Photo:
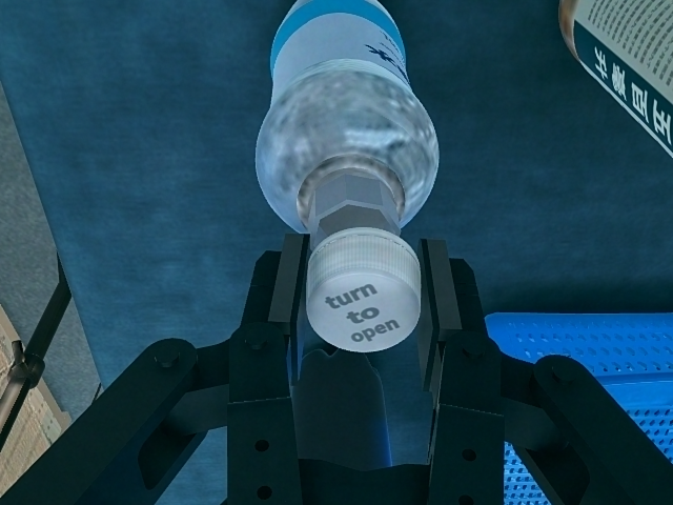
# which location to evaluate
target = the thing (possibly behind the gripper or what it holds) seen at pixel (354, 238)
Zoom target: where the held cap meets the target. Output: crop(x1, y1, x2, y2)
crop(250, 190, 450, 390)
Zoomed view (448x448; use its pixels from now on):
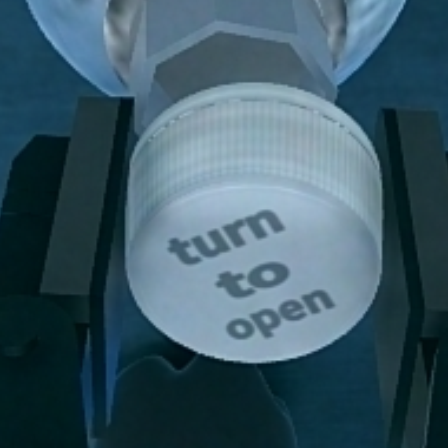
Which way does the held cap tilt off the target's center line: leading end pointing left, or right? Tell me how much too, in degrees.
Right, 4°
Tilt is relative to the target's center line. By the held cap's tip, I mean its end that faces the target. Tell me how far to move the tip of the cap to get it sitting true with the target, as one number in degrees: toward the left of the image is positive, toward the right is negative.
4°
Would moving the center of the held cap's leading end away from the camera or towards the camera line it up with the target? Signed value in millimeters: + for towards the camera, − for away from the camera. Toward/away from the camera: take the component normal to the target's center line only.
8
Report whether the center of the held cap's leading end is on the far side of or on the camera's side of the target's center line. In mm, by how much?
Far side, 8 mm
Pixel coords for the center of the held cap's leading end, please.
(253, 184)
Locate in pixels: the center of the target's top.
(234, 107)
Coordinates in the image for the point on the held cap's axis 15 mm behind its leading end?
(253, 267)
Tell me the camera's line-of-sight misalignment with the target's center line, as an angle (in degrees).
35°
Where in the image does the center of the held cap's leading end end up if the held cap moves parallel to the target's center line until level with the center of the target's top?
(251, 161)
